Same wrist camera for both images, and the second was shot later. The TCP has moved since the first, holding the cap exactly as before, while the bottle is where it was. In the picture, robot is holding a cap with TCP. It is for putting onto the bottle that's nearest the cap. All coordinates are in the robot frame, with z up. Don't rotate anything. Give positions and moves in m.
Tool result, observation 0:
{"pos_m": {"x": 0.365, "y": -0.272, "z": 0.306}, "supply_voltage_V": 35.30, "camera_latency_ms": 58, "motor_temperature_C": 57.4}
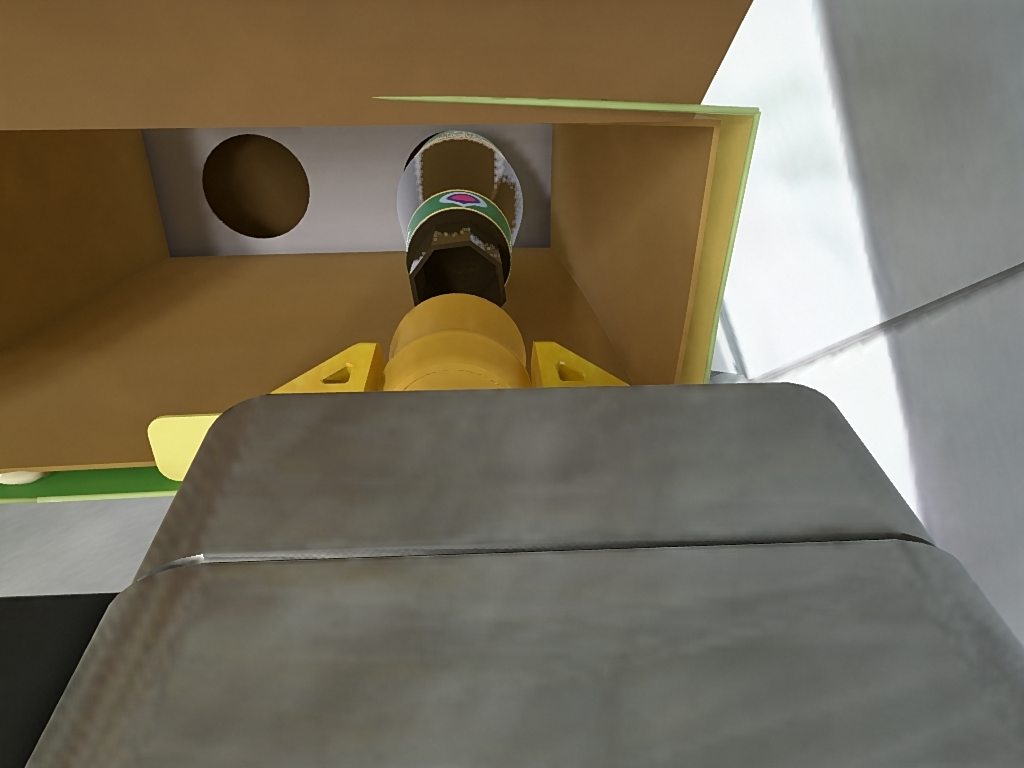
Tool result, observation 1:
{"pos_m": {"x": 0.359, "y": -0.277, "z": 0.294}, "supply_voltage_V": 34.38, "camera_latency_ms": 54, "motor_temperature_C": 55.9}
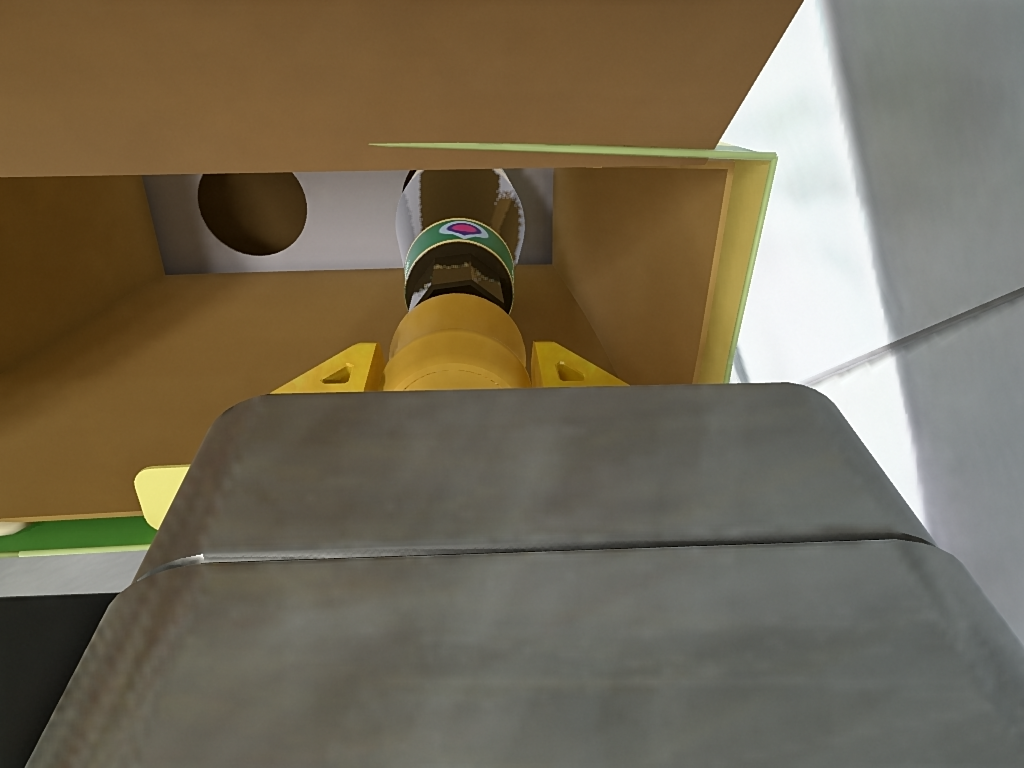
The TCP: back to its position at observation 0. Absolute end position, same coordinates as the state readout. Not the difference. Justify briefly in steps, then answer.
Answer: Now at {"x": 0.359, "y": -0.277, "z": 0.294}
Move by {"x": 0.006, "y": 0.005, "z": 0.012}
x: 0.359 + 0.006 = 0.365
y: -0.277 + 0.005 = -0.272
z: 0.294 + 0.012 = 0.306
Answer: {"x": 0.365, "y": -0.272, "z": 0.306}
